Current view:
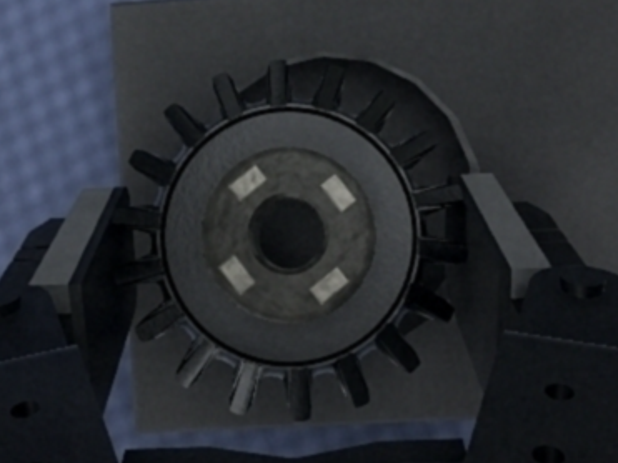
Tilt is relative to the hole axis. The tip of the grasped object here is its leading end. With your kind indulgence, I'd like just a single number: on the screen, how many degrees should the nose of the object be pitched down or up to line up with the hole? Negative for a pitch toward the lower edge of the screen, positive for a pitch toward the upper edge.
+9°
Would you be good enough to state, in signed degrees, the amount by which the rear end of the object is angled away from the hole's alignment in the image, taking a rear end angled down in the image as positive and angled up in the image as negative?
-9°
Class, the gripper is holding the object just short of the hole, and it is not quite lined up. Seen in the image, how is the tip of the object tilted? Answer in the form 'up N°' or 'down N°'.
down 9°
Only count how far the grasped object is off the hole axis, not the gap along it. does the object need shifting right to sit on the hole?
yes
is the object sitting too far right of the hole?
no
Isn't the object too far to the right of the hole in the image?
No
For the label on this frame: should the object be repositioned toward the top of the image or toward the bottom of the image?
Top
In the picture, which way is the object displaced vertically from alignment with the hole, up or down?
Down
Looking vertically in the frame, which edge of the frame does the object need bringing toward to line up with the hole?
The top edge
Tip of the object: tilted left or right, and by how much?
Left by 3°
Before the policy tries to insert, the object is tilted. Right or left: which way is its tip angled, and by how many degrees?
Left, 3 degrees
